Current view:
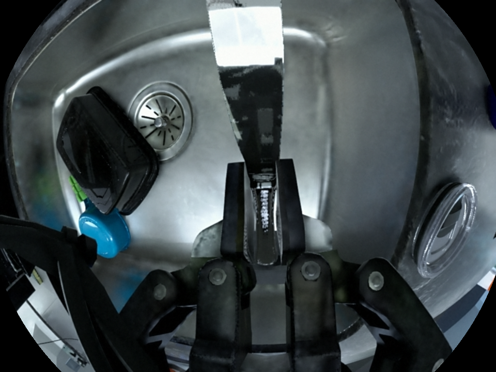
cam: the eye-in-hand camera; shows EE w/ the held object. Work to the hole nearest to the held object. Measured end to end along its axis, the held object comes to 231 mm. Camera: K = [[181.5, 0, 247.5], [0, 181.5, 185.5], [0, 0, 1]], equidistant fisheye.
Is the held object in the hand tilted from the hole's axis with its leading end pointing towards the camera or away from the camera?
away
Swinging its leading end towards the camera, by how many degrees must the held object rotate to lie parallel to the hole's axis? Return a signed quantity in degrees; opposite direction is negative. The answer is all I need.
+2
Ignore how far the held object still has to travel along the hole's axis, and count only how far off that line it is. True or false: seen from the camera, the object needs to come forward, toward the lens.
False
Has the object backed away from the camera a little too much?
No
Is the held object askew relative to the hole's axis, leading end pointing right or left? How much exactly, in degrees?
right, 1 degree
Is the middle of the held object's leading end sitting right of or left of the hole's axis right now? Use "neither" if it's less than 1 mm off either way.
left
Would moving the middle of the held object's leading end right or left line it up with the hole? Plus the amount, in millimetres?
right, 5 mm
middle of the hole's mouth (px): (271, 260)
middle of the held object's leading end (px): (265, 261)
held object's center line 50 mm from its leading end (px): (265, 239)
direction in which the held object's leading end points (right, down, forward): [0.09, 0.67, 0.74]
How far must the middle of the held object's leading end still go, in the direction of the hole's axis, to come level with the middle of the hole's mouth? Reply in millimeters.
Can't tell exactly at this size: probably 0 to 12 mm. A closer look would help.
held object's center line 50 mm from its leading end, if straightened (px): (267, 237)
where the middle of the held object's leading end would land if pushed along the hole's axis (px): (265, 264)
